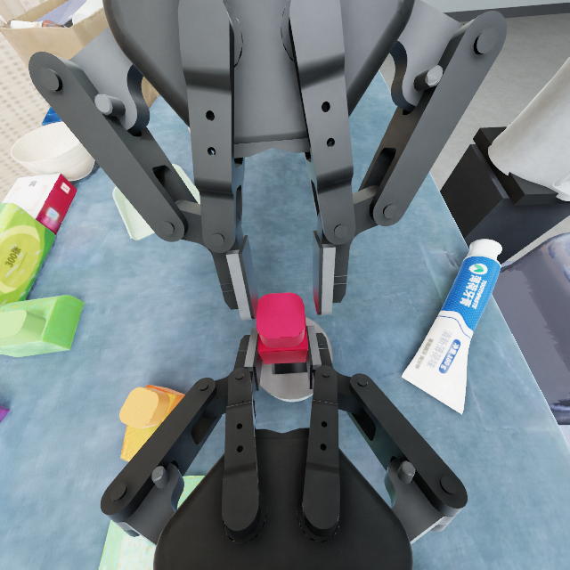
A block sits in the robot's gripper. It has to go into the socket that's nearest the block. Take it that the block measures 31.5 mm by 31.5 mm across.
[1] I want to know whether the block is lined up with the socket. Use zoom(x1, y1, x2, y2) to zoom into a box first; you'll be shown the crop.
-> zoom(240, 300, 340, 400)
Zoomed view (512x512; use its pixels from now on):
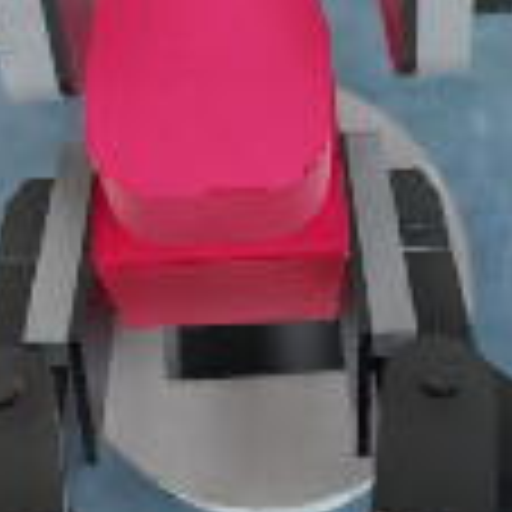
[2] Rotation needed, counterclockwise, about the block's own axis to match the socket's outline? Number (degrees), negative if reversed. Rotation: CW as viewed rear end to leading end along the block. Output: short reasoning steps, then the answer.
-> Across its leading end, its midline runs from (125, 224) to (328, 213)
Matched to the socket, that would run from (125, 225) to (328, 212)
So it's rolled about 0°
Answer: 0
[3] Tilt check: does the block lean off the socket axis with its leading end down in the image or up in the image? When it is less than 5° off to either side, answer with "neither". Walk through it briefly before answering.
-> Leading end at (226, 219)
50 mm back along its center line: (210, 97)
If it were straight, that would be at (206, 110)
The difference has a component of 12.7 px up in the image
At about 8.13 px/mm, that's 12.7 / 8.13 = 1.6 mm
Its rear end leans asin(1.6 / 50) = 2° that way, so its leading end points down in the image
Answer: neither
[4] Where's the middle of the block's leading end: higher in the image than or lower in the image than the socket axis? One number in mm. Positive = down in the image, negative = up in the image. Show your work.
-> Leading end at (226, 219), socket at (259, 272)
Gap along the axis ≈ 32.3 mm
Pushed straight in, it lands at (235, 265)
Its miss has a component of 6.6 px up in the image
Scale that way ≈ 5.77 px/mm
Offset = 6.6 / 5.77 = 1.1 mm
Answer: -1.1
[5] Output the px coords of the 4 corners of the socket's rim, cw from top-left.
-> (160, 182), (347, 169), (367, 369), (165, 382)
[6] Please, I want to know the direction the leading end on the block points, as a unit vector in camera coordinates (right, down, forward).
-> [0.04, 0.50, 0.87]
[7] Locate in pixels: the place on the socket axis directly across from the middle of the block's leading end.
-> (254, 226)
